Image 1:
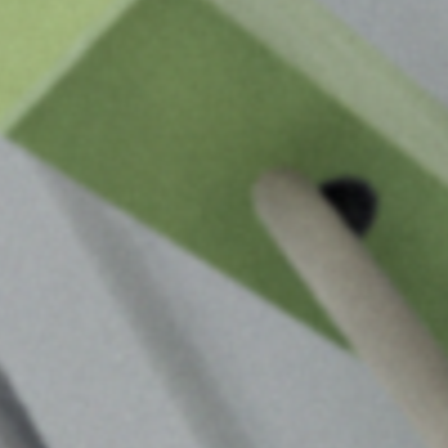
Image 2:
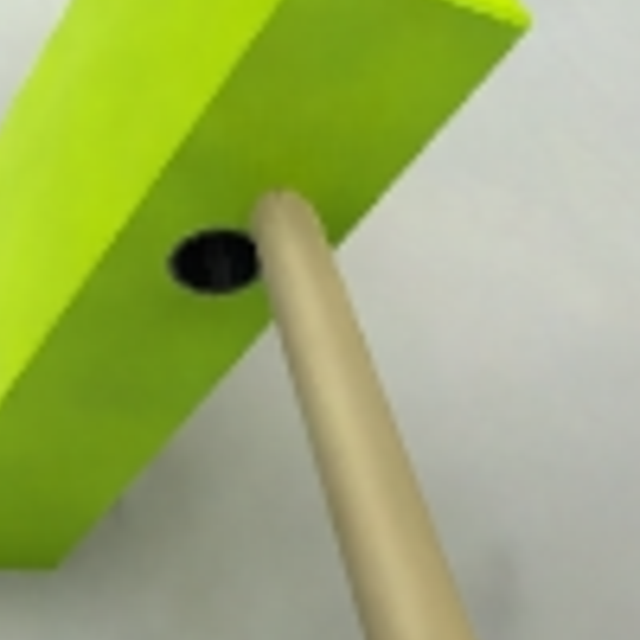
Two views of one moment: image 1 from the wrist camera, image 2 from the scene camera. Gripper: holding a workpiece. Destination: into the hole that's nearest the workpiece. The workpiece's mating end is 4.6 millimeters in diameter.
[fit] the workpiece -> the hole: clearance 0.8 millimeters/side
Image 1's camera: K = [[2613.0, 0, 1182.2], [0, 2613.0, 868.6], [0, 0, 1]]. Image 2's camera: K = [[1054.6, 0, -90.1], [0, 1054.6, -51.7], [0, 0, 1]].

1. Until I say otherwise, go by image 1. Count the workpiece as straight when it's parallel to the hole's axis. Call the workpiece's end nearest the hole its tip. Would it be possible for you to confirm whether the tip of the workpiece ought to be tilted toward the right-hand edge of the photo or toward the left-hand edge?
It ought to be tilted toward the left-hand edge.
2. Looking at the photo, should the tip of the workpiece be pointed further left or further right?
It should be pointed further left.
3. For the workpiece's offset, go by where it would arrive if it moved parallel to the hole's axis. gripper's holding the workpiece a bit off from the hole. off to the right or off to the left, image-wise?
to the left
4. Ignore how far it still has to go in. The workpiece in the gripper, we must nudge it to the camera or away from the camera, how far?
Away from the camera, 7.7 mm.
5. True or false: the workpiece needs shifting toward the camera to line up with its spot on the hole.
False
